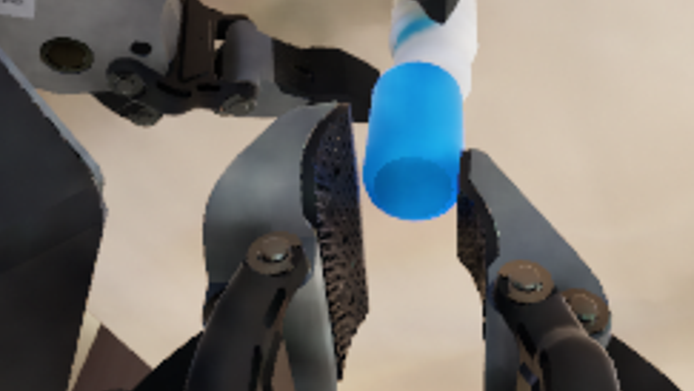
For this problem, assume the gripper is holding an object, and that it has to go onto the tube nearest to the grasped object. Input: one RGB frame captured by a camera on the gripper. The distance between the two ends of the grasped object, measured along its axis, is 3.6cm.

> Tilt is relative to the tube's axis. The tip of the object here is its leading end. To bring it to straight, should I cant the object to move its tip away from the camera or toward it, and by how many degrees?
Tip toward the camera, 8°

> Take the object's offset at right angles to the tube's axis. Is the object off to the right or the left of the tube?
It's off to the left.

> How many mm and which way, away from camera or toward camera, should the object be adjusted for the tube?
3 mm toward the camera.

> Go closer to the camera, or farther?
Closer.

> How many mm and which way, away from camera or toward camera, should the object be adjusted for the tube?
3 mm toward the camera.
